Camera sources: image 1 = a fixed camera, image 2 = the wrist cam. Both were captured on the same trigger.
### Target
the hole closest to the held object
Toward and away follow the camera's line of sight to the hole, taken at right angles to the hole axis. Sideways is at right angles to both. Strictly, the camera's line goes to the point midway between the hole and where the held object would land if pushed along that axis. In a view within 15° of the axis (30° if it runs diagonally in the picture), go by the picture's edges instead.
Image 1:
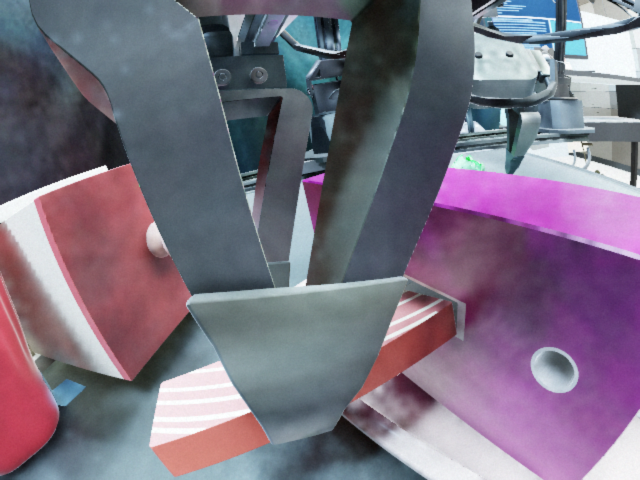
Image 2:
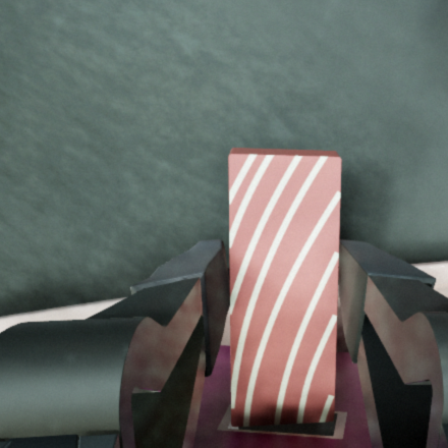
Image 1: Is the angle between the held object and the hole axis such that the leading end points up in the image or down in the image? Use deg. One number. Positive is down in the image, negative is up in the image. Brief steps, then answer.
Leading end at (420, 306)
50 mm back along its center line: (250, 393)
If it were straight, that would be at (252, 397)
The difference has a component of 4.8 px up in the image
At about 4.3 px/mm, that's 4.8 / 4.3 = 1.1 mm
Its rear end leans asin(1.1 / 50) = 1° that way, so its leading end points down in the image
Final answer: 1
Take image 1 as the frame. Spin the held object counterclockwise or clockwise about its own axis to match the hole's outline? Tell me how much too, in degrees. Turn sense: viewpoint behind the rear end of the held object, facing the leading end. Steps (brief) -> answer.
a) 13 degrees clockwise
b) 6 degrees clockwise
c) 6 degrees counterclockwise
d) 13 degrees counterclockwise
Across its leading end, its midline runs from (417, 292) to (423, 321)
Matched to the hole, that would run from (420, 293) to (421, 319)
So it's rolled about 13° counterclockwise
Final answer: a
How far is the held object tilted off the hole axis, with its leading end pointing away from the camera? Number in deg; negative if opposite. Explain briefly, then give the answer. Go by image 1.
If it were straight, the held object would be seen about 57° from end-on
It's seen about 58° from end-on
Its rear end leans 58 - 57 = 1° away from the camera, so its leading end points towards the camera
Final answer: -1
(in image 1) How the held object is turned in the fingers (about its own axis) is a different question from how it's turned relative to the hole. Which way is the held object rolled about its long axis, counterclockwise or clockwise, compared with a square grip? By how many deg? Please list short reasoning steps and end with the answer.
Across its leading end, its midline runs from (417, 292) to (423, 321)
Square in the fingers, that would run from (418, 292) to (423, 320)
So it's rolled about 1° counterclockwise
Final answer: 1 degree counterclockwise
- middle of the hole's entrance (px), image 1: (418, 298)
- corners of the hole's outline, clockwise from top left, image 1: (385, 267), (457, 302), (456, 334), (389, 295)
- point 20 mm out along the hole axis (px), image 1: (360, 333)
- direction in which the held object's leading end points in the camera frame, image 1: [0.88, -0.33, 0.35]
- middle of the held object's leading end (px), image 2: (282, 415)
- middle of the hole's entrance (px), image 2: (283, 420)
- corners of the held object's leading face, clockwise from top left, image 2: (233, 407), (330, 403), (334, 423), (231, 427)
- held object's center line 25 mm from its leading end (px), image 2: (283, 328)
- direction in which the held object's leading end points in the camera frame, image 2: [-0.03, 0.98, 0.18]
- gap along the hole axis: 0.1 mm
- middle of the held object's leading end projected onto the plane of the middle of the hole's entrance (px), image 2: (282, 415)
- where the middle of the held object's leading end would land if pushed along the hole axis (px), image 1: (421, 306)
